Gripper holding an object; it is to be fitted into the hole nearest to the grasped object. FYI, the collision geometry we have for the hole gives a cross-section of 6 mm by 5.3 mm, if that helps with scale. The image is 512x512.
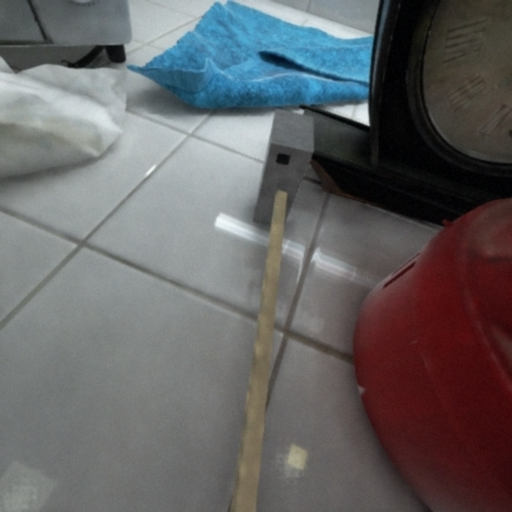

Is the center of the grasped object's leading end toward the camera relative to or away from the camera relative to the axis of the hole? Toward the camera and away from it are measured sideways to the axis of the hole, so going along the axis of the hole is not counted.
Away

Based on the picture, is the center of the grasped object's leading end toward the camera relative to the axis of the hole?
No

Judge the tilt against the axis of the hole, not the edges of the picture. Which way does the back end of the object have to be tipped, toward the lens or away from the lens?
Away from the lens

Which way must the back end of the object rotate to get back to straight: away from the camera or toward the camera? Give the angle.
Away from the camera, 1.8°

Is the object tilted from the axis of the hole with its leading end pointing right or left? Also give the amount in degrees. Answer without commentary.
Right, 1.1 degrees

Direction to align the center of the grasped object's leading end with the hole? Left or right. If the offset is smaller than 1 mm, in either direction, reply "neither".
neither

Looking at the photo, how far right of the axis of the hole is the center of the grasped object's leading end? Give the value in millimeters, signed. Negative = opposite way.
1

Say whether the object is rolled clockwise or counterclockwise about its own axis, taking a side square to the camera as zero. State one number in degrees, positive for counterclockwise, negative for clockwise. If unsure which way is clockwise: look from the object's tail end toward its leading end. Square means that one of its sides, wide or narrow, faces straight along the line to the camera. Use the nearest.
-14.0

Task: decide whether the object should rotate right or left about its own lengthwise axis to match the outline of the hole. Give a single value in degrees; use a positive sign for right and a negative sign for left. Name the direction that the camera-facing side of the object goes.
-5.4
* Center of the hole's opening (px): (283, 159)
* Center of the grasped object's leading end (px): (281, 194)
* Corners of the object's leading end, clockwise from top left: (277, 189), (287, 192), (284, 199), (274, 196)
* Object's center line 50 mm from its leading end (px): (268, 301)
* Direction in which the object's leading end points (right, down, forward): [0.14, -0.81, 0.57]
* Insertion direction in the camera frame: [0.12, -0.83, 0.55]
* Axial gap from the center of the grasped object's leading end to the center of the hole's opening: 18 mm
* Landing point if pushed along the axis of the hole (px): (283, 167)
